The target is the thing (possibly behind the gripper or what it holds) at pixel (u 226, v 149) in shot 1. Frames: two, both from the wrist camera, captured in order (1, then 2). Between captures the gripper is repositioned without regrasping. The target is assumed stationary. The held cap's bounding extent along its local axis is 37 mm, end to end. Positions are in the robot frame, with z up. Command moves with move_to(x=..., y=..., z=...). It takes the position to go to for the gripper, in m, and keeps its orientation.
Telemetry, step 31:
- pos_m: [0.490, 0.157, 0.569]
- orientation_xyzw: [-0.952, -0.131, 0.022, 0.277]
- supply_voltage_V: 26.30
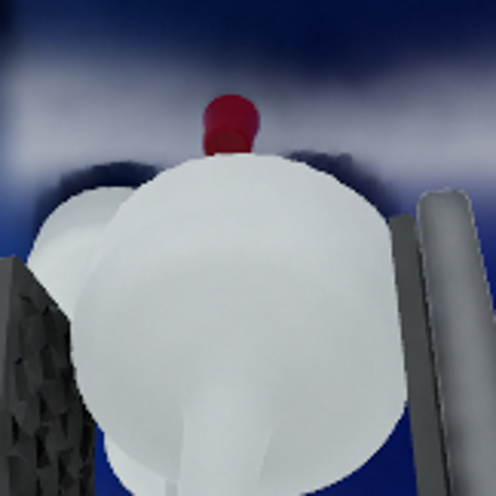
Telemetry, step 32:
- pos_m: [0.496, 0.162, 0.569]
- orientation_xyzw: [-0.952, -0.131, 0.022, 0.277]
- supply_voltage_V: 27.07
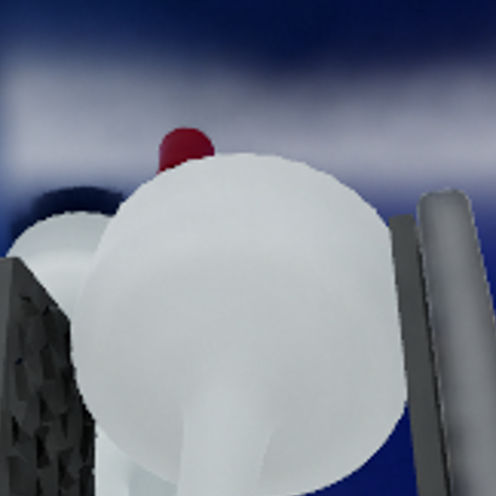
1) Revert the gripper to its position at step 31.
move_to(x=0.490, y=0.157, z=0.569)
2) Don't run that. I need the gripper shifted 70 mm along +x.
move_to(x=0.566, y=0.162, z=0.569)
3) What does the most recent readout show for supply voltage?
27.07 V
